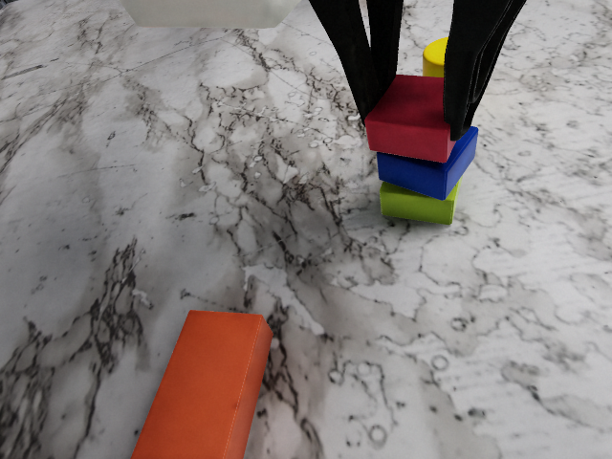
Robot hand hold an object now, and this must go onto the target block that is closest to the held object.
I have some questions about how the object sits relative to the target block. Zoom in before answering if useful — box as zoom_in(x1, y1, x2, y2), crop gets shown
zoom_in(330, 40, 520, 230)
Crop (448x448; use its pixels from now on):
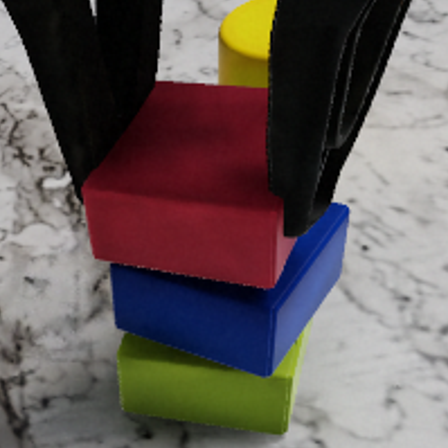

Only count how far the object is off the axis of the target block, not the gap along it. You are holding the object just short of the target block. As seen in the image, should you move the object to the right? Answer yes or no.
Yes

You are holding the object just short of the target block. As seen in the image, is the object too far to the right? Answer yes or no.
No

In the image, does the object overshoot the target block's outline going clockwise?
No.

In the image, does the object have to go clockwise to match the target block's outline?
Yes.

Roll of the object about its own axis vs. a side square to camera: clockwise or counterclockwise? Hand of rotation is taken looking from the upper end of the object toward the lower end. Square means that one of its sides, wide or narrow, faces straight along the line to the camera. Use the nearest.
Clockwise

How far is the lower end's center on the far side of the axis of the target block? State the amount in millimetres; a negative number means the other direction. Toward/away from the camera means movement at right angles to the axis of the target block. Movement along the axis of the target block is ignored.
1.1

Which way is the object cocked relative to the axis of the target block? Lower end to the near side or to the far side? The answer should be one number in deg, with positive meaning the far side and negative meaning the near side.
3.3

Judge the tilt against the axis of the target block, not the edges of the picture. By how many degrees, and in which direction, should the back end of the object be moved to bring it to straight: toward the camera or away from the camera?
3.3°, away from the camera

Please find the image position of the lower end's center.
[209, 216]

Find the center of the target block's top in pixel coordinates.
[228, 233]

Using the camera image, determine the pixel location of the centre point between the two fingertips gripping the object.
[197, 205]

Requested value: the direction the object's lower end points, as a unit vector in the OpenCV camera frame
[0.25, 0.60, 0.76]

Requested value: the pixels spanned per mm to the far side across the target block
3.7

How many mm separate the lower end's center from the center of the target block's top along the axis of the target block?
2.8 mm

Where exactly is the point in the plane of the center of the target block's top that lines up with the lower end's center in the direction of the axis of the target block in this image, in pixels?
[209, 230]

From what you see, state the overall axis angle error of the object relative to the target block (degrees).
4.0
